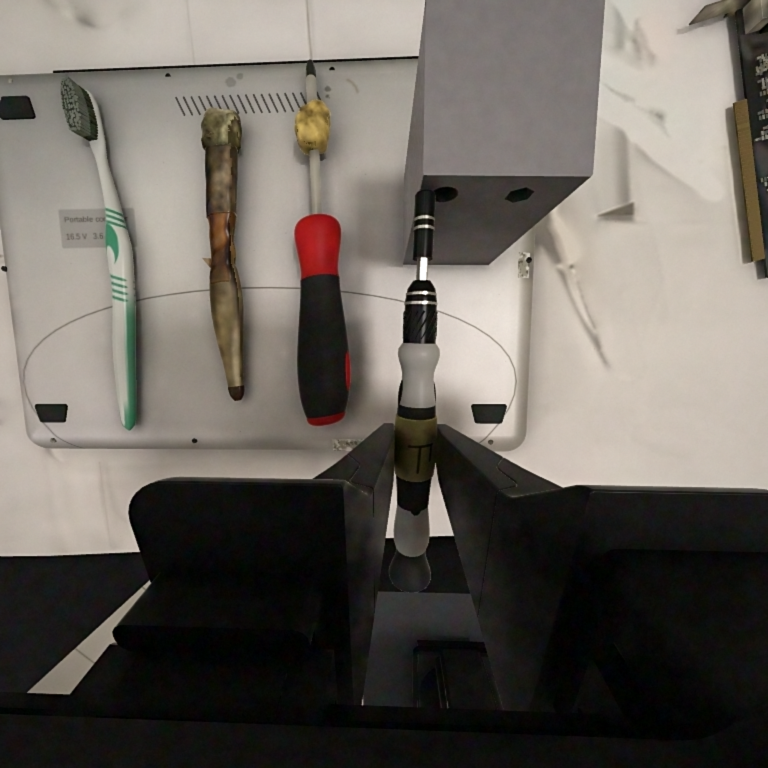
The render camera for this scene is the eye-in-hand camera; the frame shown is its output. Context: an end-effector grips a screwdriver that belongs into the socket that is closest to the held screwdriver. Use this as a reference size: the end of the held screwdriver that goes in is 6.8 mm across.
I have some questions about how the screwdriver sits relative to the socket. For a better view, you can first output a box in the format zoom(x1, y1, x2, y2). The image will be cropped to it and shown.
zoom(350, 130, 510, 290)
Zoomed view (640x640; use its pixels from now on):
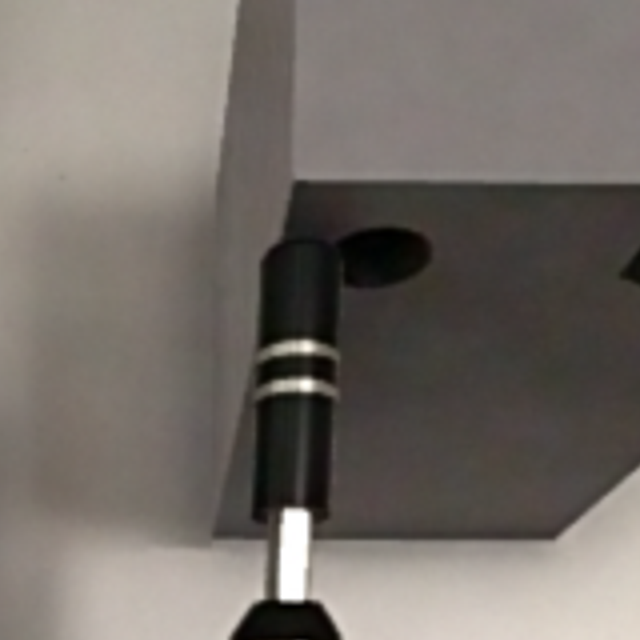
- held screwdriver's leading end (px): (301, 256)
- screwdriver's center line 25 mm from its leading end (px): (287, 586)
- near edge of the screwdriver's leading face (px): (300, 235)
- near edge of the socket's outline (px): (379, 229)
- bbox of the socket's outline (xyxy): [325, 228, 429, 286]
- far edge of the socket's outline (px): (374, 286)
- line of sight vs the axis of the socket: 62 deg
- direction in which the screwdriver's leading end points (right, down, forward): [0.02, -0.98, -0.17]
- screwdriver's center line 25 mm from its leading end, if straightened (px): (295, 580)
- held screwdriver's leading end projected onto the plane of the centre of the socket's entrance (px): (301, 235)
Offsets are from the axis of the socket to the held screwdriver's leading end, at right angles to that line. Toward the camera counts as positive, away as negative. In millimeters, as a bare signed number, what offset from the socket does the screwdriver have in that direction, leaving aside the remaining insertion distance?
4.3
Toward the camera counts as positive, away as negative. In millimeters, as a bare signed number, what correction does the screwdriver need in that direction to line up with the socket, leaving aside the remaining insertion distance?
-4.3
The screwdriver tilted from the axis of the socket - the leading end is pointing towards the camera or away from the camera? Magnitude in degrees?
towards, 4 deg
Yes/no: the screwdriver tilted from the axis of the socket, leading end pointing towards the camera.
yes
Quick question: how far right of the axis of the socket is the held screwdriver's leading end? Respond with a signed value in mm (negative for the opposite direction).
-6.0
